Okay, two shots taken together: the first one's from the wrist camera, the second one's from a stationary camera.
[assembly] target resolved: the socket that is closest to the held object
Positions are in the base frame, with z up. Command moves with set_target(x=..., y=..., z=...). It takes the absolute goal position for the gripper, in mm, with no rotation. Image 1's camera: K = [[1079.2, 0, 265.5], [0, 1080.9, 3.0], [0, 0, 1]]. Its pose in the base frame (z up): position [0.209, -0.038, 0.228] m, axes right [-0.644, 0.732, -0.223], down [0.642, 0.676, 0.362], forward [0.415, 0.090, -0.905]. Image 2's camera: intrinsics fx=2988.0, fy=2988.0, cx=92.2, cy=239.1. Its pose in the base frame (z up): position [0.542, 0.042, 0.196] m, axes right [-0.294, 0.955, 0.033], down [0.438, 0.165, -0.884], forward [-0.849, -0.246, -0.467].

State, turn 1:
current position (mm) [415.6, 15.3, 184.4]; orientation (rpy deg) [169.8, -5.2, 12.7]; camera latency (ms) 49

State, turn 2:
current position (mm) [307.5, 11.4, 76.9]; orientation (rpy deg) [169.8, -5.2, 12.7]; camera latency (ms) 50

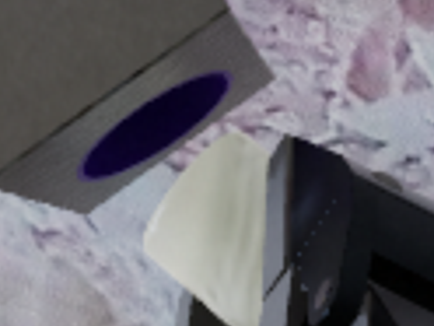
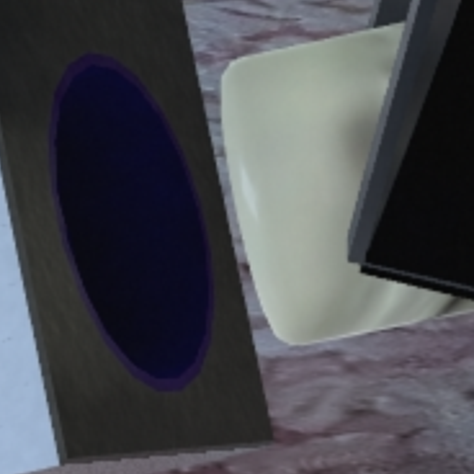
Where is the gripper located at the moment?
[307.5, 11.4, 76.9]
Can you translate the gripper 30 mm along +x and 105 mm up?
set_target(x=337.5, y=11.4, z=181.9)
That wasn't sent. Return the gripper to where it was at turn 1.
set_target(x=415.6, y=15.3, z=184.4)
